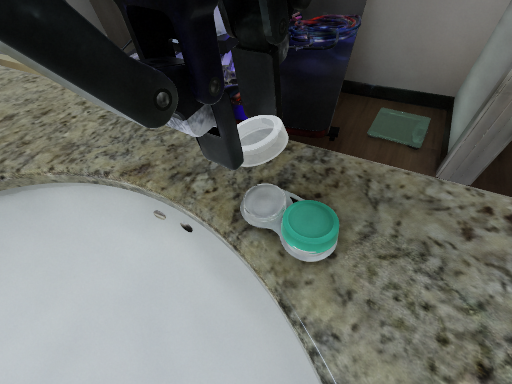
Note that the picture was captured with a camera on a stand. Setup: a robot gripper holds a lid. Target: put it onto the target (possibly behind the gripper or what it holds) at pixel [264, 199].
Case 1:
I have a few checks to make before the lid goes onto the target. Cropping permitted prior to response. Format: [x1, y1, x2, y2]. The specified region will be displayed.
[180, 70, 330, 220]
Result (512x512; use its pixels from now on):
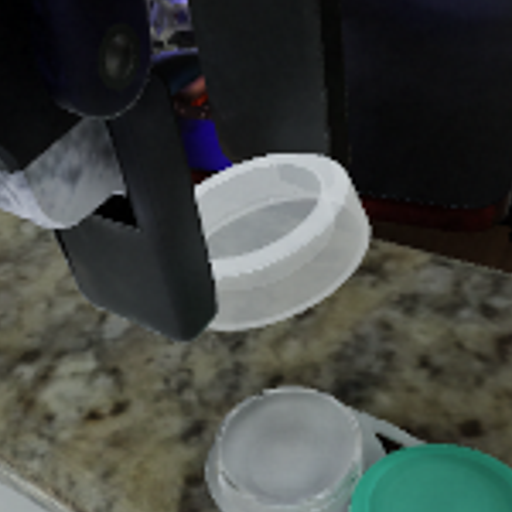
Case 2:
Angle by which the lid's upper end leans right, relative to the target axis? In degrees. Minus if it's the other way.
-13
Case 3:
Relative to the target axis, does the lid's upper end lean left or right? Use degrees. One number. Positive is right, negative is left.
-13
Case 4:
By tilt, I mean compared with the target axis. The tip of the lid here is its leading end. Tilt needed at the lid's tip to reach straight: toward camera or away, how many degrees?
Away, 6°
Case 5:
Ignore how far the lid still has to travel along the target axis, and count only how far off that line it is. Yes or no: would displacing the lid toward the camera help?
Yes
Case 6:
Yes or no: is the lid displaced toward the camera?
No
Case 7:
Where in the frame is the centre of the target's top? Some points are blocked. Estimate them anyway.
(287, 442)
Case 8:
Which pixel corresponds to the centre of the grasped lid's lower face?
(267, 258)
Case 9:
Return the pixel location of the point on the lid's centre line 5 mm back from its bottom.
(256, 231)
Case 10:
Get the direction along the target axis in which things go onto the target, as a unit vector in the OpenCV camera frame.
[0.10, 0.62, 0.77]
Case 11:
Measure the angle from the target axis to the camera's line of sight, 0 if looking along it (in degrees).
37 degrees
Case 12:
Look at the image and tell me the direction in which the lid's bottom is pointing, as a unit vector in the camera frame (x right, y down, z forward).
[0.33, 0.66, 0.67]
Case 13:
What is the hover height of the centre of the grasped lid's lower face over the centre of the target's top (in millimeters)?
36.9 mm
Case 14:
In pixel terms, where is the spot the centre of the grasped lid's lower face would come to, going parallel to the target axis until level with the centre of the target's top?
(285, 412)
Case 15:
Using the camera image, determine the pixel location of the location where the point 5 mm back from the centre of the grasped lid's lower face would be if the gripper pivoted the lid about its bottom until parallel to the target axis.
(263, 232)
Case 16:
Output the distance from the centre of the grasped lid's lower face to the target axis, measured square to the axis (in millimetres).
7.0 mm
